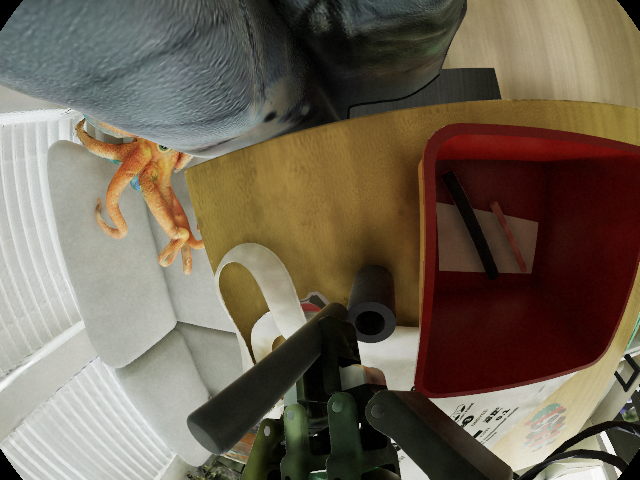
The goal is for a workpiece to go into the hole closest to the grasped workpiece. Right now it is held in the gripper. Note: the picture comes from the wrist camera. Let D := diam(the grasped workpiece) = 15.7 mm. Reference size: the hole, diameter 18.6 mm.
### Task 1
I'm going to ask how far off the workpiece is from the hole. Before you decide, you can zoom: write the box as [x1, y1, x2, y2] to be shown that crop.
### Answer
[270, 200, 450, 380]
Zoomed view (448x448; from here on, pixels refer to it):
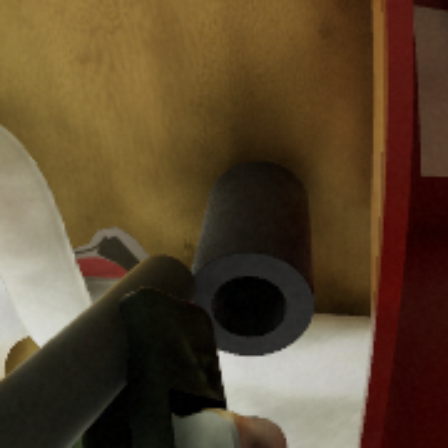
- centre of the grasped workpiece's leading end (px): (167, 283)
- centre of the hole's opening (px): (249, 307)
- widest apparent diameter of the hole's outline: 77 px
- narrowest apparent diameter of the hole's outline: 61 px
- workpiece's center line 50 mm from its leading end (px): (62, 388)
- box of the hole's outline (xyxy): [210, 275, 287, 337]
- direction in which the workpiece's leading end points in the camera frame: [0.42, -0.13, 0.90]
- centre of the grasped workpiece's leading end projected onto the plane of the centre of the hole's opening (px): (170, 272)
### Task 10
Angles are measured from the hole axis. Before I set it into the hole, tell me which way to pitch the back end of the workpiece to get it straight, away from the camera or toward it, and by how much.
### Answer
Away from the camera by 8°
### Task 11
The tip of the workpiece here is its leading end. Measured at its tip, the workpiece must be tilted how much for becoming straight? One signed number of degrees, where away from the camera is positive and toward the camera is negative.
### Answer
-8°
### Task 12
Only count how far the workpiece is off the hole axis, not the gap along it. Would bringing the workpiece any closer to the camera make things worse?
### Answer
Yes
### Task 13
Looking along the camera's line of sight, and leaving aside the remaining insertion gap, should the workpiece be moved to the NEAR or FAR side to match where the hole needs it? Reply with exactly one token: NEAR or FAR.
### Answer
FAR
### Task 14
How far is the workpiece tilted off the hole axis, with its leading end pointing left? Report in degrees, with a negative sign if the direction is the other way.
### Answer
-13
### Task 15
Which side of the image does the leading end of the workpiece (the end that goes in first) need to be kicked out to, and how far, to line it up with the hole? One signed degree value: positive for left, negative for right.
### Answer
13°
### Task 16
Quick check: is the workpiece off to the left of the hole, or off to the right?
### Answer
It's off to the left.
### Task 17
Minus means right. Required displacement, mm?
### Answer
-21 mm
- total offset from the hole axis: 22 mm
